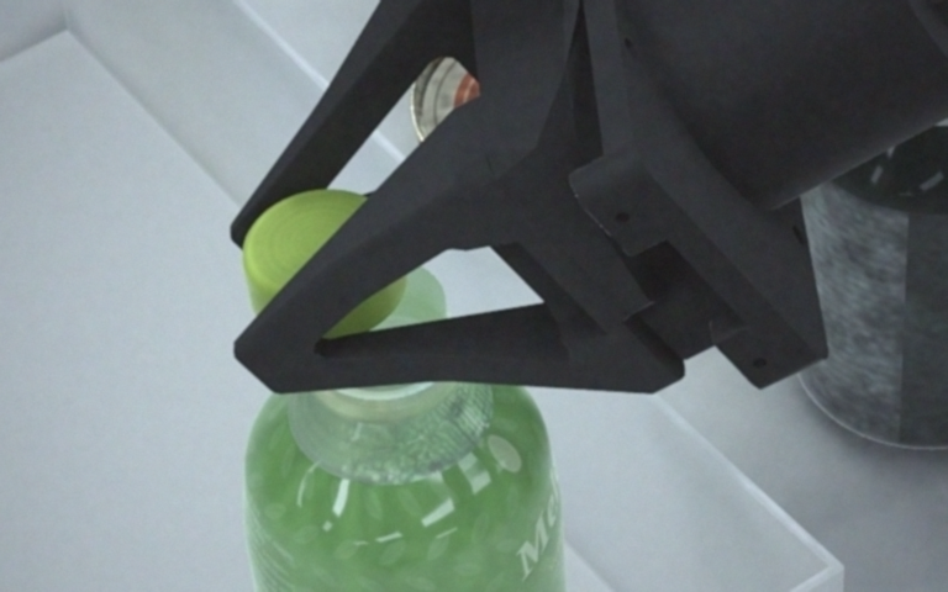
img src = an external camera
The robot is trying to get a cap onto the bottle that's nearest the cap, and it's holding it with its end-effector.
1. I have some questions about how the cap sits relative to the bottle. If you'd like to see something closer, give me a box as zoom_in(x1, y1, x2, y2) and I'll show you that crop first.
zoom_in(150, 110, 580, 540)
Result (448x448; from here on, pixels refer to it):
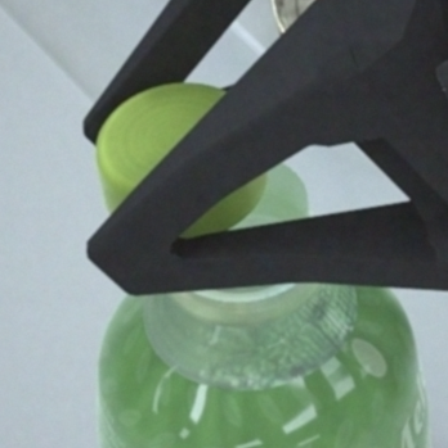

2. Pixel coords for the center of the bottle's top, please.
(238, 204)

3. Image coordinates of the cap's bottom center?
(185, 182)

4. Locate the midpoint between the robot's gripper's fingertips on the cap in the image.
(103, 209)

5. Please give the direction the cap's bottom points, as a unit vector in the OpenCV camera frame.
[0.12, 0.68, 0.73]

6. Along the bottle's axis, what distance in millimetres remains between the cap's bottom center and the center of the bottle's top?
7 mm

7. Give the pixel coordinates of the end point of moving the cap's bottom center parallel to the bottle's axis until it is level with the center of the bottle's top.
(188, 208)

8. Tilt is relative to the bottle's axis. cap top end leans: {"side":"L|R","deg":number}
{"side":"L","deg":3}

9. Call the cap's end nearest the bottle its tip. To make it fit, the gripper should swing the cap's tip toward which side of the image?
Left

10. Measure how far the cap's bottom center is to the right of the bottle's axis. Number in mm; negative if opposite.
-9

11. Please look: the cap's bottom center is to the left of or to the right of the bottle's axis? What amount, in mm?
Left, 9 mm
